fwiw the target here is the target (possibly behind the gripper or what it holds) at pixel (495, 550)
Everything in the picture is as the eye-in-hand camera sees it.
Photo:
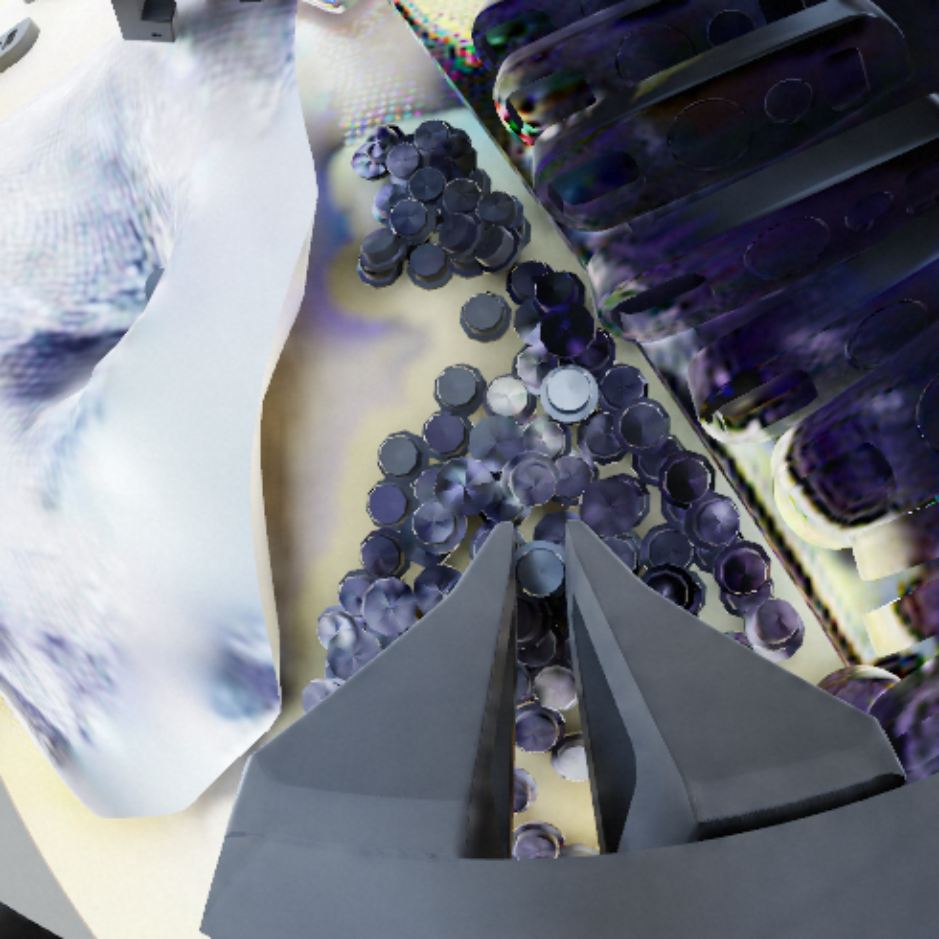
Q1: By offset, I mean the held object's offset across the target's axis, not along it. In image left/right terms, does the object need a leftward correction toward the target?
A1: Yes
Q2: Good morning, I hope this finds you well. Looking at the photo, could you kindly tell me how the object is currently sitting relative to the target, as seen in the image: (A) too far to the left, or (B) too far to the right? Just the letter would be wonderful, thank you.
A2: B
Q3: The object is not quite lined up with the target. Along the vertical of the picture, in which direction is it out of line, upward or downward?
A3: Downward
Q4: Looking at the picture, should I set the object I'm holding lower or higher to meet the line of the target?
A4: higher
